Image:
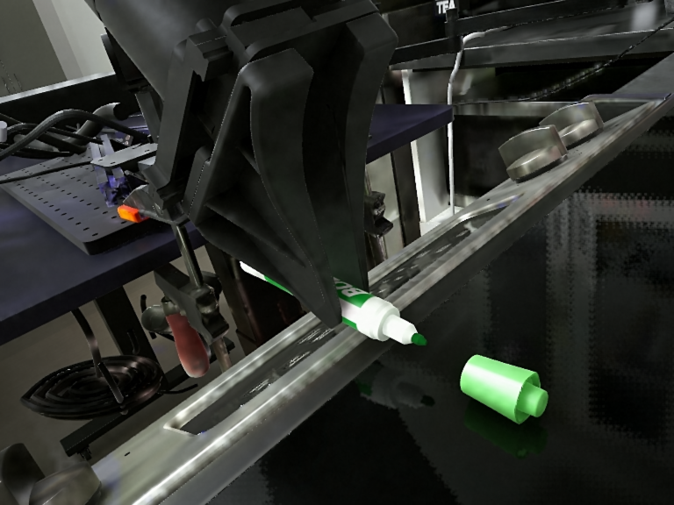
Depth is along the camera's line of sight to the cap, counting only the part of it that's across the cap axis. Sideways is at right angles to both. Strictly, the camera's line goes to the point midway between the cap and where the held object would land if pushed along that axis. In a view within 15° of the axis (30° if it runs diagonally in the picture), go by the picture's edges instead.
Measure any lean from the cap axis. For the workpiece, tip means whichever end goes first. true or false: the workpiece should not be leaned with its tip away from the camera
true
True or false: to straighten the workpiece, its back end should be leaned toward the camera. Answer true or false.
false
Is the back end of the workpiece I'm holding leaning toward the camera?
Yes.
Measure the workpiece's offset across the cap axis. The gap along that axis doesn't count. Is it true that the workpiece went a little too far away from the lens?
No
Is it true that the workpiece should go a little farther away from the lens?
Yes
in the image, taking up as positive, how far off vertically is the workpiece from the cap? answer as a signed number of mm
+4 mm
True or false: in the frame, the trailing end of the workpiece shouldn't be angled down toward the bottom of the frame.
False
